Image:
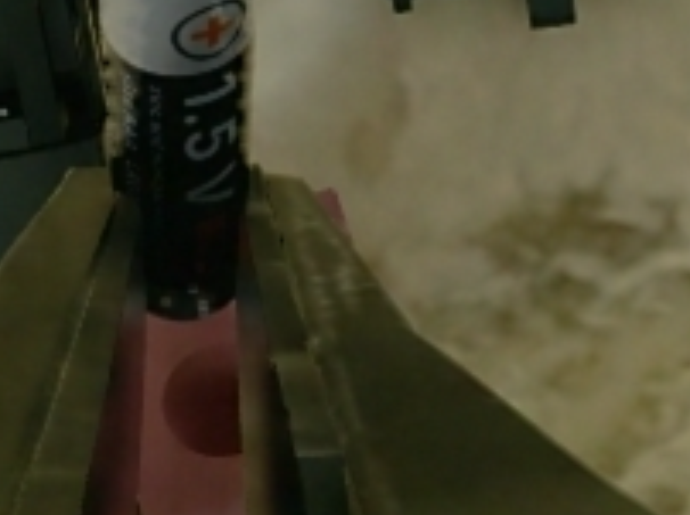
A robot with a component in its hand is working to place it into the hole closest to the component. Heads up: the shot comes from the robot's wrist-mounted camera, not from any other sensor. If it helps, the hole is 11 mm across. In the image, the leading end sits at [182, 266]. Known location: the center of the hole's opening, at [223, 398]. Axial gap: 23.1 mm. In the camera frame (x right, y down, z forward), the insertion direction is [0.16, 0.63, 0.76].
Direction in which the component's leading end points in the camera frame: [0.02, 0.63, 0.78]
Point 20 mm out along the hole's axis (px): [189, 283]
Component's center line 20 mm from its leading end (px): [180, 123]

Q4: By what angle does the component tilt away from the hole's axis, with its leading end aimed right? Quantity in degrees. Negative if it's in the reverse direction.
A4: -8

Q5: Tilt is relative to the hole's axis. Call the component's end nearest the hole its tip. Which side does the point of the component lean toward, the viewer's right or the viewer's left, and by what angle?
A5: The viewer's left, 8°

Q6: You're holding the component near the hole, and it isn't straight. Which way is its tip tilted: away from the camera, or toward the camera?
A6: away
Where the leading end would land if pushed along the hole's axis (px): [222, 401]
